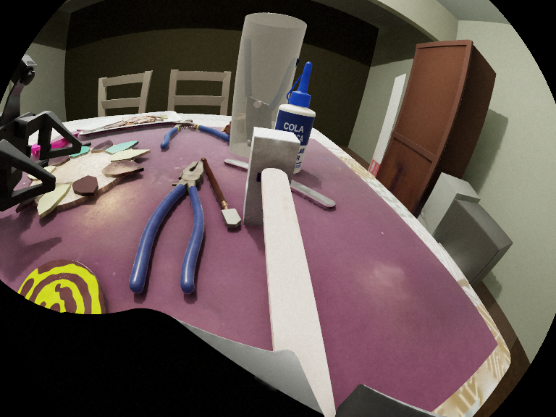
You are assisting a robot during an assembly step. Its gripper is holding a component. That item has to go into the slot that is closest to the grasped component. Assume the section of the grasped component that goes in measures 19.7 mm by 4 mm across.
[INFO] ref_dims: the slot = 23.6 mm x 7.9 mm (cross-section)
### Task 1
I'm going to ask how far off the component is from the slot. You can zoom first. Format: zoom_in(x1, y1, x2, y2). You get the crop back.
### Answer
zoom_in(230, 140, 330, 240)
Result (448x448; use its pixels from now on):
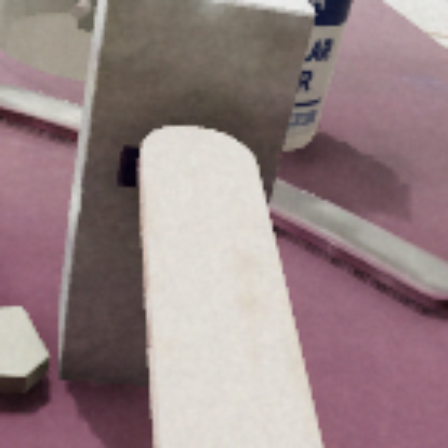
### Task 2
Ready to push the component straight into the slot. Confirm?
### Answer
Not yet. Swing the component's rear end 2.7° right and 5.8° closer to the camera, pivoting on its leading end. Move the component 3 mm left and 12 mm farther from the camera. Then guide it straight in.
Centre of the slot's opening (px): (185, 172)
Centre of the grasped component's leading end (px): (193, 135)
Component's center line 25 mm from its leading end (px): (205, 219)
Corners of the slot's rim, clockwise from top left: (127, 147), (250, 161), (242, 197), (121, 184)
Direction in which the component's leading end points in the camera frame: [-0.09, -0.66, 0.74]
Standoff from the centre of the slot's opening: 9 mm
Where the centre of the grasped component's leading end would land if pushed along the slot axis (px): (188, 114)
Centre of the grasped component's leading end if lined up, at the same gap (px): (190, 196)
